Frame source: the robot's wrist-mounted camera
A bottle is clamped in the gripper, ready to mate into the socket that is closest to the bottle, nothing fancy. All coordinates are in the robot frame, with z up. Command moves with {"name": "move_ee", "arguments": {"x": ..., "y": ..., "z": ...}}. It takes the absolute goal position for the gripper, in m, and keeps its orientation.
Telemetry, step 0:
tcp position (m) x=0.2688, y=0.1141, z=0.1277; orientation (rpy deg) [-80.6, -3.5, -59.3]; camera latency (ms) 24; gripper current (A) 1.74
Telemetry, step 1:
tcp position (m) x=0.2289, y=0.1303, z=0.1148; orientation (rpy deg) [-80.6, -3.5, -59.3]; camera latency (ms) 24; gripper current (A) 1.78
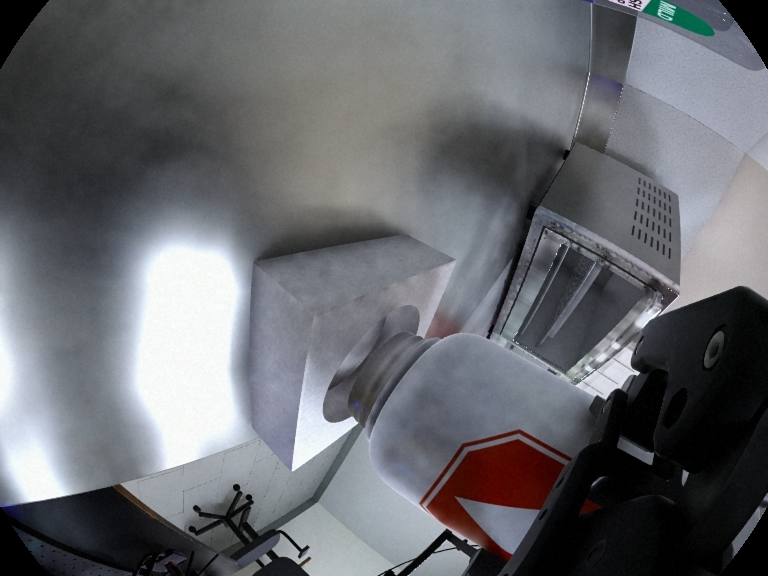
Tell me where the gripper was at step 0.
x=0.2688, y=0.1141, z=0.1277
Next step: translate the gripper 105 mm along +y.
{"name": "move_ee", "arguments": {"x": 0.2289, "y": 0.2353, "z": 0.1148}}
